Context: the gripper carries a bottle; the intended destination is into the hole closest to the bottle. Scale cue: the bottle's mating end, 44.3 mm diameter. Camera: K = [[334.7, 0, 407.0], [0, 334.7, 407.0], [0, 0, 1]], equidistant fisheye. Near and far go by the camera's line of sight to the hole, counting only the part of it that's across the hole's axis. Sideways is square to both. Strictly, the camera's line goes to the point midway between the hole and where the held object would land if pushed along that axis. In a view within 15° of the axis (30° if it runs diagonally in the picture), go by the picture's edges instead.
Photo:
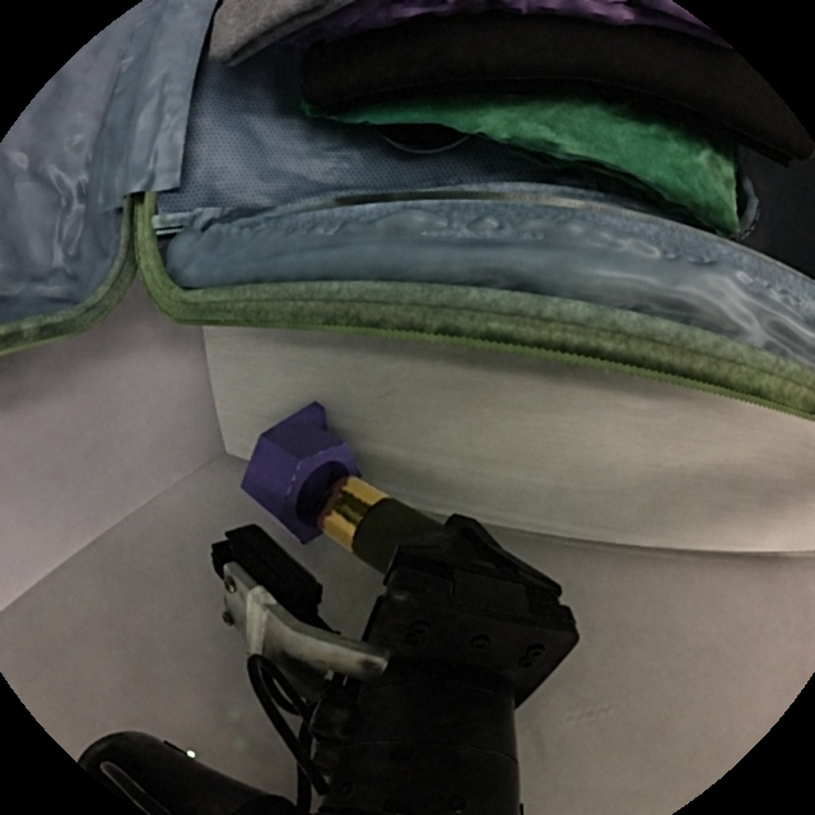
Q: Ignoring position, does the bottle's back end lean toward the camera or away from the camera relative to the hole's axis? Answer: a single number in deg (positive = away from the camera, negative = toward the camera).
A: +1.5

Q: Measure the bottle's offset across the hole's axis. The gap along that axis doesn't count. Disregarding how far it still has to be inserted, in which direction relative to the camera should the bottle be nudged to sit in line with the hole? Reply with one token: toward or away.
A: toward

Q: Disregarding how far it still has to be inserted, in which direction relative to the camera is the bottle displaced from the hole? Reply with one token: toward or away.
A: away
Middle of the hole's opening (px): x=324, y=495
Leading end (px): x=338, y=504
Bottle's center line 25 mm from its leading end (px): x=366, y=521
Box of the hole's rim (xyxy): [295, 460, 349, 527]
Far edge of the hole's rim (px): x=341, y=505
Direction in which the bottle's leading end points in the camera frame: [-0.81, -0.32, 0.48]
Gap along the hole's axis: 4.1 mm
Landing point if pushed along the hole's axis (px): x=334, y=501
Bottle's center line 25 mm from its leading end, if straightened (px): x=366, y=520
